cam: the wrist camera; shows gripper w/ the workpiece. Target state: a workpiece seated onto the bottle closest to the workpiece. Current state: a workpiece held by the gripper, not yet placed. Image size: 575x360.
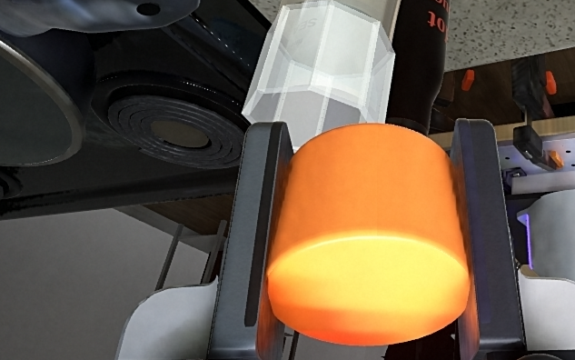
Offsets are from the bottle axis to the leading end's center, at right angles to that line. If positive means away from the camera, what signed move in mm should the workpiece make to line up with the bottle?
-2.7 mm
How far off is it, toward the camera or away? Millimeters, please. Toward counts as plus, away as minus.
-2.7 mm
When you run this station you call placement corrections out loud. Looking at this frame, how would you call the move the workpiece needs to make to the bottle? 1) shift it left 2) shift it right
1
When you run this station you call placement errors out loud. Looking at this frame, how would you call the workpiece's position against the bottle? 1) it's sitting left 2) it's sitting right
2
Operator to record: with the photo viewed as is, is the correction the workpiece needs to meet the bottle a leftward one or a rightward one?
Leftward
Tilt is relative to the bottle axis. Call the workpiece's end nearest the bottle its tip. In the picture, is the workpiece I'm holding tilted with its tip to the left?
Yes
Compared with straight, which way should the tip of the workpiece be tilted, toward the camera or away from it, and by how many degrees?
Toward the camera, 18°
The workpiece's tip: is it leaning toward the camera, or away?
away
